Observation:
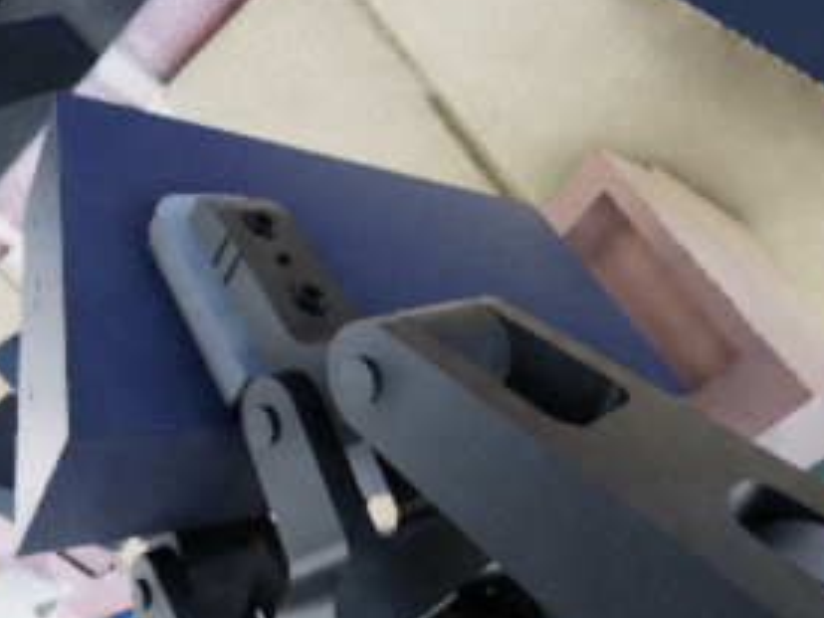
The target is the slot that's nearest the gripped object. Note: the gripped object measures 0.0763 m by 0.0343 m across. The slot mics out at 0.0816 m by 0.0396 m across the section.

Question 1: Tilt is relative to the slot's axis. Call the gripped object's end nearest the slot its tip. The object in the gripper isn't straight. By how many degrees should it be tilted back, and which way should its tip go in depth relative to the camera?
14°, tip toward the camera
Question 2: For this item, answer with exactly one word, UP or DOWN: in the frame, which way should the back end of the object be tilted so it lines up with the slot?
UP
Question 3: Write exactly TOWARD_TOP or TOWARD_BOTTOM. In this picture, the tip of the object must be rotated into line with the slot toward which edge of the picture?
TOWARD_BOTTOM
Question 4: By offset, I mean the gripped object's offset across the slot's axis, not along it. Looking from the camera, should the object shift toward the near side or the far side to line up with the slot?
Far side
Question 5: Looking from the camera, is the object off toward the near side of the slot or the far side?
Near side
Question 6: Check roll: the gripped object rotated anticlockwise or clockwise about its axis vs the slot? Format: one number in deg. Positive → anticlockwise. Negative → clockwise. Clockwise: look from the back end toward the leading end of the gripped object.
-1
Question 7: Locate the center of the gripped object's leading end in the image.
(565,320)
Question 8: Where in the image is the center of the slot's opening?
(620,298)
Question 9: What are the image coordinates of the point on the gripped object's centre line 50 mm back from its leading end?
(457,313)
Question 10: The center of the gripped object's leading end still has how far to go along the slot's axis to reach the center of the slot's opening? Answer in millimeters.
27 mm
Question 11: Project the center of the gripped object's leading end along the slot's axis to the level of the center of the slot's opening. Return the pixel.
(623,338)
